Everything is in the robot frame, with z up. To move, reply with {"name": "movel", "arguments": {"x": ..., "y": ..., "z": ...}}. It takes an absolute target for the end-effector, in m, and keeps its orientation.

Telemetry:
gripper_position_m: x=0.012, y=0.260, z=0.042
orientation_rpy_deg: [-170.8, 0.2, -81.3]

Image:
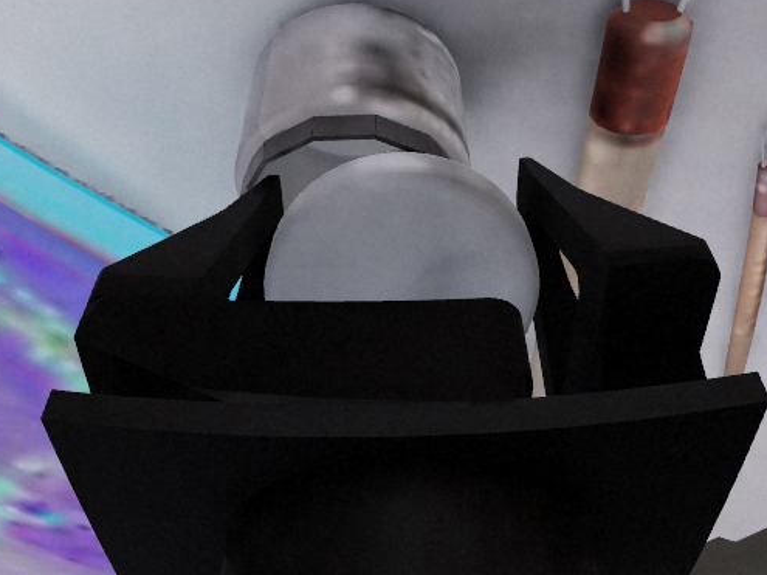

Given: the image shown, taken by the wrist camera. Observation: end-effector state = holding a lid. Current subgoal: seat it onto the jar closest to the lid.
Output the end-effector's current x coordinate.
0.012
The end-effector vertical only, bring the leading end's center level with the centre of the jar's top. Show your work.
Now at x=0.012, y=0.260, z=0.042
Move by x=0.000, y=0.000, z=-0.017
x: 0.012 + 0.000 = 0.012
y: 0.260 + 0.000 = 0.260
z: 0.042 - 0.017 = 0.025
So: {"name": "movel", "arguments": {"x": 0.012, "y": 0.260, "z": 0.025}}
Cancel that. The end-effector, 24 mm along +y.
{"name": "movel", "arguments": {"x": 0.012, "y": 0.284, "z": 0.042}}
